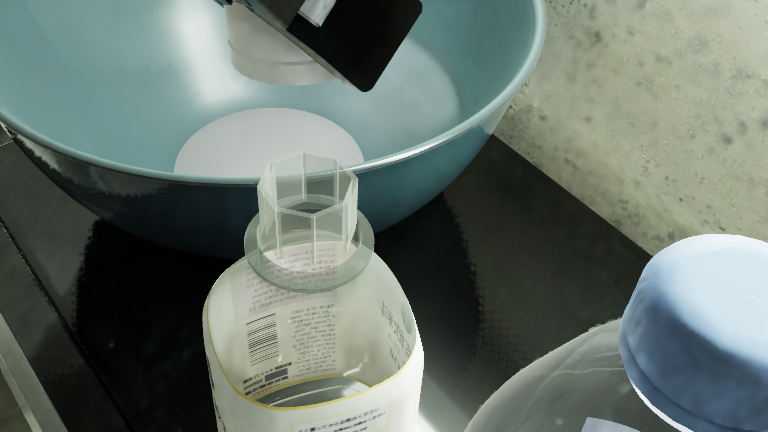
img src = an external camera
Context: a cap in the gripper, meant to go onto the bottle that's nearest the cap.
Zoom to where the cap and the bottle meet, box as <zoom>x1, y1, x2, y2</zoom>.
<zoom>110, 0, 420, 310</zoom>
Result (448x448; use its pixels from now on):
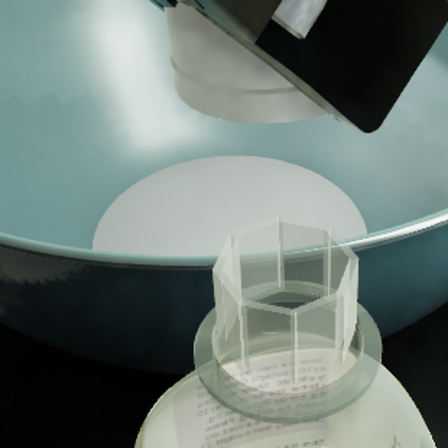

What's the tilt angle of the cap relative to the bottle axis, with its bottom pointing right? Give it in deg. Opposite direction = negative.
4

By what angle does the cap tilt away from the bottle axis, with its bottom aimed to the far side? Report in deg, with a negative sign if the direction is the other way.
-8

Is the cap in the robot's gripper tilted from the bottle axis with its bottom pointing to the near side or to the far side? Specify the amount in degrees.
8° to the near side

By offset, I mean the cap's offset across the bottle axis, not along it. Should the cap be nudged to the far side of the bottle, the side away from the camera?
No

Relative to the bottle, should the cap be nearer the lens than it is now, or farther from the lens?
Nearer

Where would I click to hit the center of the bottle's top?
(285, 263)

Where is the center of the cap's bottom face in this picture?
(276, 75)

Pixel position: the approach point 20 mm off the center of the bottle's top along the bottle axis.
(284, 167)

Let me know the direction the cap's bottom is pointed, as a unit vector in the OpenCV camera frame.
[0.03, 0.79, 0.61]

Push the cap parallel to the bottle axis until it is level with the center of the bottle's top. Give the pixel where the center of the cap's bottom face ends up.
(279, 256)
